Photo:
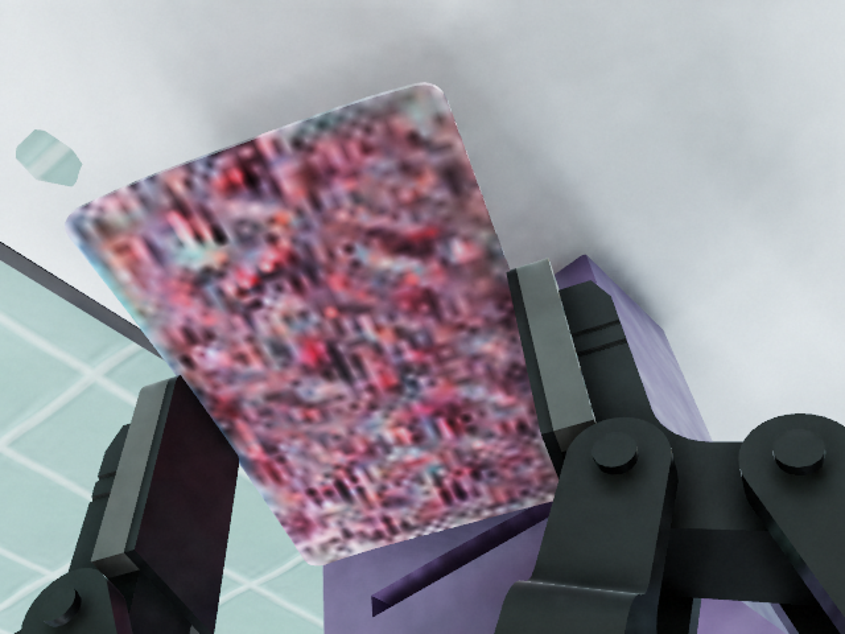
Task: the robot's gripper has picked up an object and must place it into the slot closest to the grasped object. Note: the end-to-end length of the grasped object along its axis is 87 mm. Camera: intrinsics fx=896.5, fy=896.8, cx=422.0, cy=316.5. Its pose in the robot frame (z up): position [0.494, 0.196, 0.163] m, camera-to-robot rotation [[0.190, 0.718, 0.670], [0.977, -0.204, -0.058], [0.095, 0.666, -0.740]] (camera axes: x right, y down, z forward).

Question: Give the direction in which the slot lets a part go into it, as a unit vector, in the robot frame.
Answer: [0.86, 0.51, 0.00]
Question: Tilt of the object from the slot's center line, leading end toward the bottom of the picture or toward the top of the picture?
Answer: down
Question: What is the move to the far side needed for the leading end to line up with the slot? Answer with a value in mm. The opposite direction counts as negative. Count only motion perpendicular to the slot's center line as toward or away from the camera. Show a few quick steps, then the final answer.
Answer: Leading end at [446, 528], slot at [480, 543]
Gap along the axis ≈ 11.3 mm
Pushed straight in, it lands at [483, 550]
Its miss has a component of 5.5 px to the near side
Scale that way ≈ 3.54 px/mm
Offset = 5.5 / 3.54 = 1.6 mm
So: 1.6
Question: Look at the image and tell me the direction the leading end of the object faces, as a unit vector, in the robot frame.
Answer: [0.98, 0.15, 0.09]
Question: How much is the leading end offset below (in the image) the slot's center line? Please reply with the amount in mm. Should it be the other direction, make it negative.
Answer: 0.7
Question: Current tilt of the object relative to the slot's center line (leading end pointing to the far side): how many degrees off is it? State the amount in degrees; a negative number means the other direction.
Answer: 11
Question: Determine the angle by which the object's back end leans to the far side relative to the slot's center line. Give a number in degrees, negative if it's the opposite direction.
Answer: -11
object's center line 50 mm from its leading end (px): [346, 339]
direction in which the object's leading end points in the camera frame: [0.34, 0.74, 0.58]
